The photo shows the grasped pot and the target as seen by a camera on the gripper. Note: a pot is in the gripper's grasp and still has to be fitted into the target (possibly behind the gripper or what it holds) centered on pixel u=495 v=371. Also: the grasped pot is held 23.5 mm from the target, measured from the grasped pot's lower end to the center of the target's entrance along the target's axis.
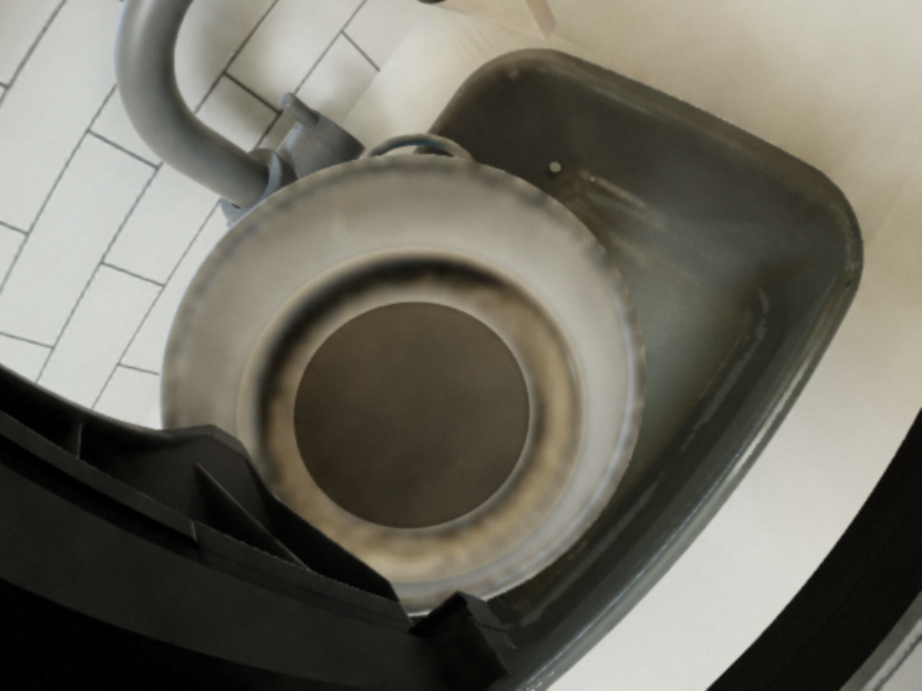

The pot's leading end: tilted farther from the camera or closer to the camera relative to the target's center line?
Farther
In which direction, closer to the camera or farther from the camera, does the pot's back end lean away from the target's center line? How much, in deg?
Closer, 20 degrees
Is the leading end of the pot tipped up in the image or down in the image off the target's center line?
Down
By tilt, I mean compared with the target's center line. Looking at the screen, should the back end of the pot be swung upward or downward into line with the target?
downward
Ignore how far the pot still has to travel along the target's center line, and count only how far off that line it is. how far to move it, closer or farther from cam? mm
closer, 15.1 mm
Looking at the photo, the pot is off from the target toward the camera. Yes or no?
No
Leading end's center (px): (410, 409)
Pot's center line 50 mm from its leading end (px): (393, 357)
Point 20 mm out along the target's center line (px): (473, 362)
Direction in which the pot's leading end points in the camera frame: [0.16, 0.48, 0.86]
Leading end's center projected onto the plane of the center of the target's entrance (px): (441, 415)
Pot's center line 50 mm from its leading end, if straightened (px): (314, 390)
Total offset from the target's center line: 25.1 mm
